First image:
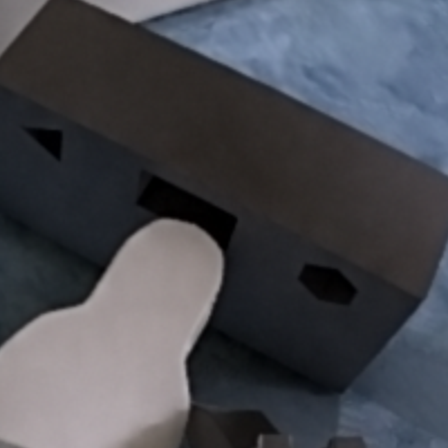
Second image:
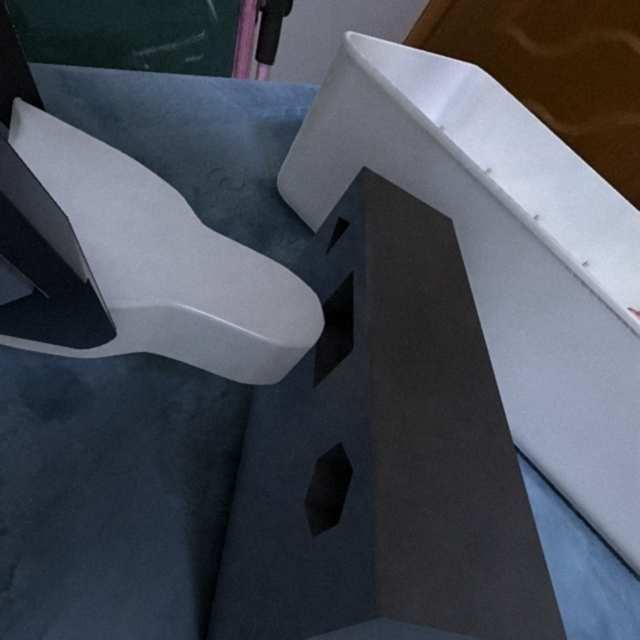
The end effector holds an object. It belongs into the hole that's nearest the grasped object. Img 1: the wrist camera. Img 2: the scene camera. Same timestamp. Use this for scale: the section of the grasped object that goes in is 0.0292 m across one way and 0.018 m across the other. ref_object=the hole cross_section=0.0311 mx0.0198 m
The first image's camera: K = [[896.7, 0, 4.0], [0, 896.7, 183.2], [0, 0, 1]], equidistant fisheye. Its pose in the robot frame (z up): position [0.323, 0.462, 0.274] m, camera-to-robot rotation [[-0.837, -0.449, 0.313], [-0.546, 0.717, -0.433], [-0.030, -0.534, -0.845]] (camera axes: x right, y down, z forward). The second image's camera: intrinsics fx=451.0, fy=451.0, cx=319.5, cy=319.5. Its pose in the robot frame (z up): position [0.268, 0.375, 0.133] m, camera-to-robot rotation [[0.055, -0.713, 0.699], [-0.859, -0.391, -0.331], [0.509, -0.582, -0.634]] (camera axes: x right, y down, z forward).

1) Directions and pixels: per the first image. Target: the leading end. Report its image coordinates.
x=192, y=240
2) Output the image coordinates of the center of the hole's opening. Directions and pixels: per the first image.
x=184, y=210
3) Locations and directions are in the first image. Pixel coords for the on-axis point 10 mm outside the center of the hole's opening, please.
x=168, y=236
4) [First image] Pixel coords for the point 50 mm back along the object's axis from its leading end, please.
x=104, y=379
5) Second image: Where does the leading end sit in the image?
x=308, y=341
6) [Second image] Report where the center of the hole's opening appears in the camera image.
x=333, y=327
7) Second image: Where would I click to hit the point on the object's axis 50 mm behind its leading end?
x=125, y=258
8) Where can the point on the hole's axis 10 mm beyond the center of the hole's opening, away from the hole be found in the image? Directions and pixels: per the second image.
x=302, y=313
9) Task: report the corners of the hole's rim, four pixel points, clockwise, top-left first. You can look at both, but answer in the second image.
x=353, y=269, x=353, y=349, x=312, y=389, x=319, y=309
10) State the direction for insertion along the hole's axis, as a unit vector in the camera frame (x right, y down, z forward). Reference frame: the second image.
[0.86, 0.39, 0.33]
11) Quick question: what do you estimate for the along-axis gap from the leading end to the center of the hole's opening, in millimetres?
5.8 mm
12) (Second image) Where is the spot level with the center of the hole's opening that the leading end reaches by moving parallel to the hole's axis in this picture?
x=326, y=349
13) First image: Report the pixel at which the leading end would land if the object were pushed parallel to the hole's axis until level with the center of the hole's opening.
x=201, y=225
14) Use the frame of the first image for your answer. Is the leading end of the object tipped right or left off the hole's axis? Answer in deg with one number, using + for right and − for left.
1
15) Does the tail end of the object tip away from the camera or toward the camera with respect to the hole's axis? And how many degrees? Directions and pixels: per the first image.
Toward, 1 degree
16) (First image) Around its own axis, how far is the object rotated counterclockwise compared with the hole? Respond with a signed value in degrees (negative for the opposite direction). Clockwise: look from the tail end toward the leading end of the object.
1
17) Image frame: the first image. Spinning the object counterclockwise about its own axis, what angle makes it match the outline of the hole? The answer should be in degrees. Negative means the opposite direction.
-1
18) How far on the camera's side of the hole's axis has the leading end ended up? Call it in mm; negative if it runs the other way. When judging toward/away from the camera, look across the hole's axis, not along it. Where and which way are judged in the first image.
-2.5
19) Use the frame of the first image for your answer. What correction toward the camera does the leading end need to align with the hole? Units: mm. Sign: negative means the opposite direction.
2.5
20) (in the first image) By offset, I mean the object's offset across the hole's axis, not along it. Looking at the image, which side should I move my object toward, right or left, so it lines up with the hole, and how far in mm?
Left, 6.4 mm
